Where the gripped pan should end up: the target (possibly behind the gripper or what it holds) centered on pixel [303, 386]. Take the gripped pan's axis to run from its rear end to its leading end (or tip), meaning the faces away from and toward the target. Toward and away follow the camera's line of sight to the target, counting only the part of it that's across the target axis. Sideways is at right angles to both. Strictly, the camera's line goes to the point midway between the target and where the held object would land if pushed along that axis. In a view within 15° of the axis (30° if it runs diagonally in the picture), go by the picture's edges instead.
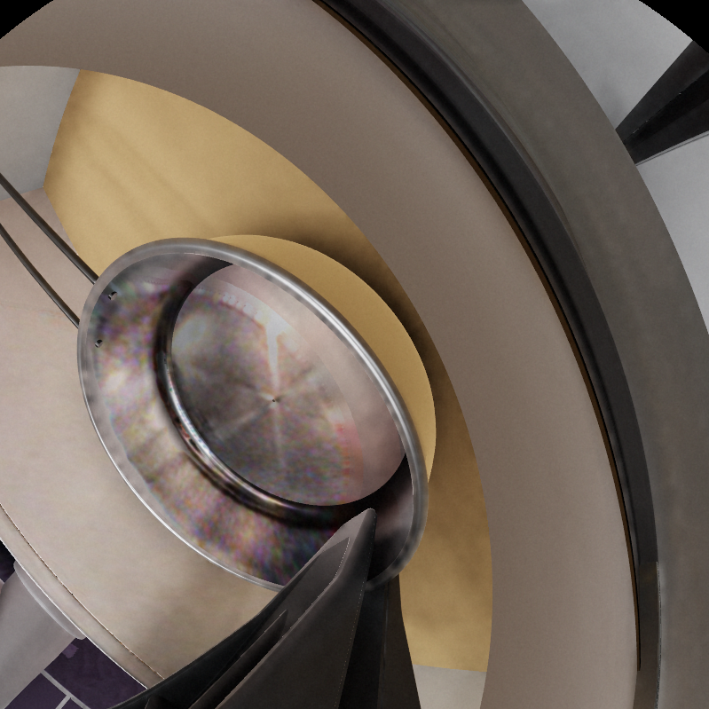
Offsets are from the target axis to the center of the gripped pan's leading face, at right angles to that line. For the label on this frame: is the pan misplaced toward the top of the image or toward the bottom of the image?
Top
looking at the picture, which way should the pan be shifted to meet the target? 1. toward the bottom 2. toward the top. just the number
1
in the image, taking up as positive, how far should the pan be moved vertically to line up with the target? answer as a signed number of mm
-2 mm
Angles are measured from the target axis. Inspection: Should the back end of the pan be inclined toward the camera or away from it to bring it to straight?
The back end should be inclined 6° away from the camera.
